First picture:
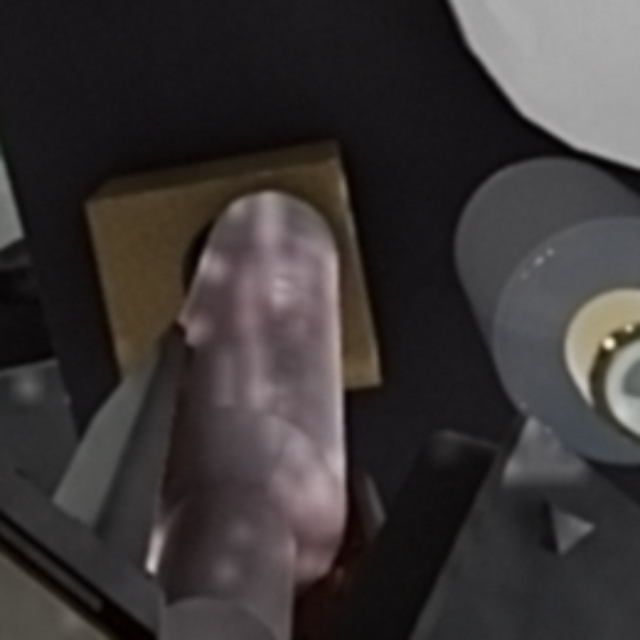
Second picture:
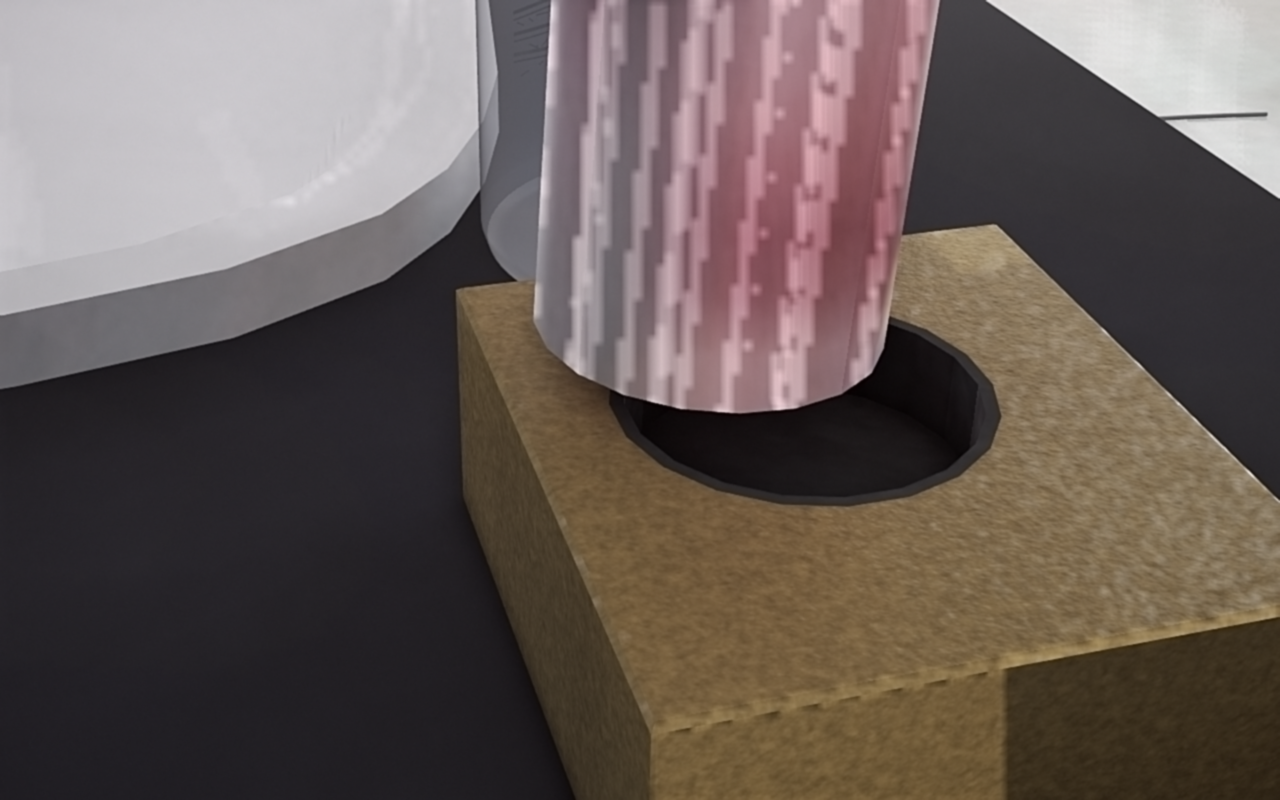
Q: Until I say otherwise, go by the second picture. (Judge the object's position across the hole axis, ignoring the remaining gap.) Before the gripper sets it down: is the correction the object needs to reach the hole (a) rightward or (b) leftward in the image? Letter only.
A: a

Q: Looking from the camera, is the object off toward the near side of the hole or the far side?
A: Far side

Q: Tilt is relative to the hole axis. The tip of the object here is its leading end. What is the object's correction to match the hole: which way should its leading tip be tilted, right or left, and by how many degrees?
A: Right, 3.0 degrees

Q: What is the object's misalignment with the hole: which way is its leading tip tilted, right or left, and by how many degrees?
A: Left, 3.0 degrees

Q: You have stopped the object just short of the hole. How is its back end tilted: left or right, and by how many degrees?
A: Right, 3.0°
